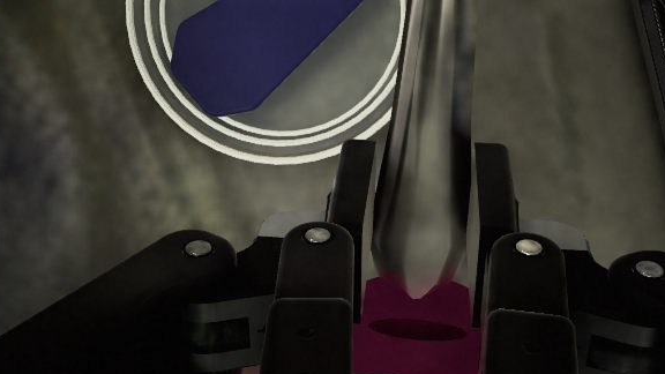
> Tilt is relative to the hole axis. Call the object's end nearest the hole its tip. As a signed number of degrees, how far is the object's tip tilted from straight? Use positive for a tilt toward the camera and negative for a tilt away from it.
-6°

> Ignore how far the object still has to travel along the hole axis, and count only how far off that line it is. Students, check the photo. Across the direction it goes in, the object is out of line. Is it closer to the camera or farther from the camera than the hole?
Closer

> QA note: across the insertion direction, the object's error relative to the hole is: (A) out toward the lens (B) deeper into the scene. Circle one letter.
A

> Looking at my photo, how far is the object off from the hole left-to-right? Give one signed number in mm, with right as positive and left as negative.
-1.9 mm
